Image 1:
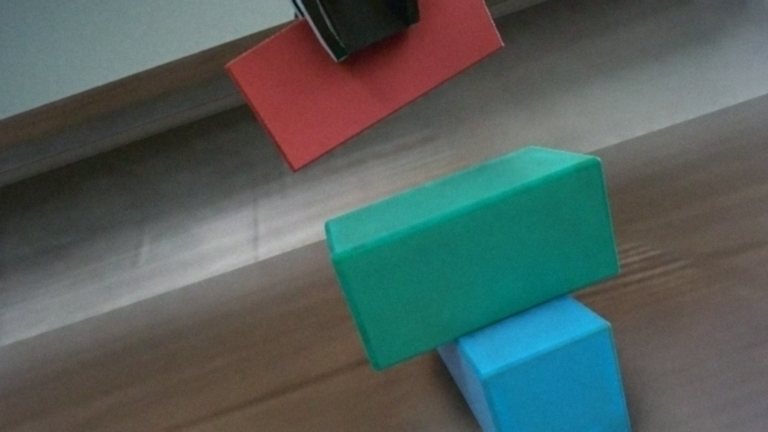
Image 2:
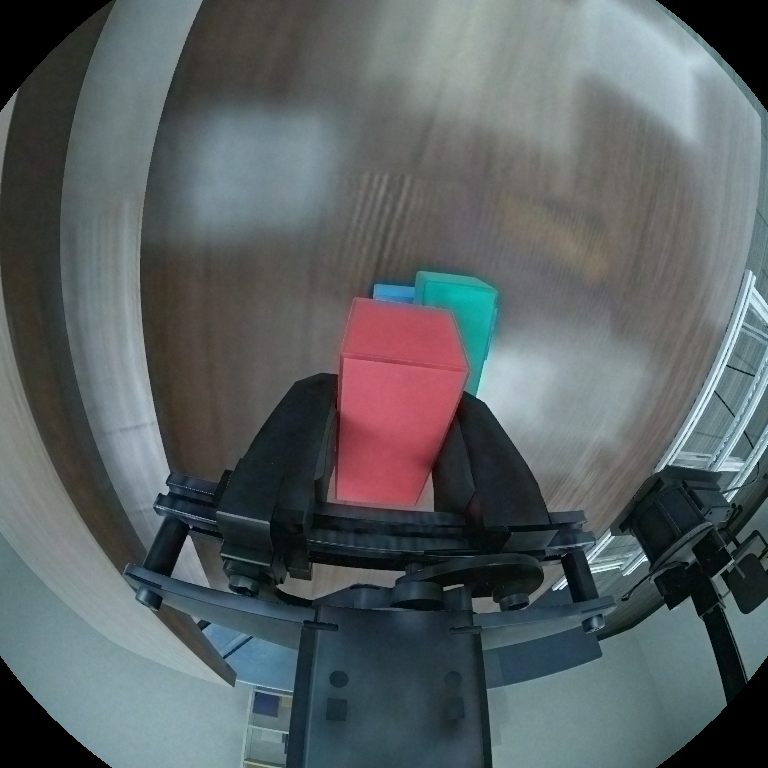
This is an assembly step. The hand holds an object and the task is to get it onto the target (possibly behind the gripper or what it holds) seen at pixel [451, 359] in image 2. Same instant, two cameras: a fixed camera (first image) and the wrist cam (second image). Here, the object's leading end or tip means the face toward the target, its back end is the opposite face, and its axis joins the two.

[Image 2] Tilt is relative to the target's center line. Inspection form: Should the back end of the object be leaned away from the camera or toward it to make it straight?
The back end should be leaned 10° toward the camera.
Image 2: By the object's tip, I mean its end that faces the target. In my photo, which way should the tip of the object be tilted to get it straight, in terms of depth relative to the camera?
Away from the camera
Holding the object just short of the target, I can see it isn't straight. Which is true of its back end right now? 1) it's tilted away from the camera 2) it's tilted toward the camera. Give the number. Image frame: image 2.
1
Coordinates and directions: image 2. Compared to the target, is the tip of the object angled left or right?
Right.
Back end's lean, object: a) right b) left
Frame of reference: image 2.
b
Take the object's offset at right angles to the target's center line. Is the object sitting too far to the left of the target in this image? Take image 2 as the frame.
Yes
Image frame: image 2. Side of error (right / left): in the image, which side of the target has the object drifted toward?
Left
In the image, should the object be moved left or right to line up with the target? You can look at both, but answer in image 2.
Right
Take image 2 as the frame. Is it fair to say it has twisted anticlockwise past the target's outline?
No
